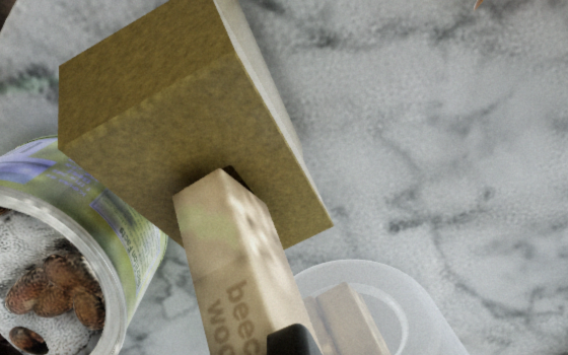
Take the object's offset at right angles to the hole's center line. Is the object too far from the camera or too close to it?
Too close to the camera, by 7.0 mm.

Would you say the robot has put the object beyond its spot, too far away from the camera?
No

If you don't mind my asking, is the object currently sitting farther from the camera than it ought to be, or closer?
closer

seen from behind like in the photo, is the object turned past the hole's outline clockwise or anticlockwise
anticlockwise

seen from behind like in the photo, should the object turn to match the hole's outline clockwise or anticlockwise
clockwise

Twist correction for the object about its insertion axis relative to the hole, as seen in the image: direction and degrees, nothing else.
clockwise 7°

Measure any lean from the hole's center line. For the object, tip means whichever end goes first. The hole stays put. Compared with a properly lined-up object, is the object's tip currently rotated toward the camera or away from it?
The tip is rotated 6° toward the camera.

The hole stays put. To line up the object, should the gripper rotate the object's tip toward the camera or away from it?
Rotate the tip 6° away from the camera.
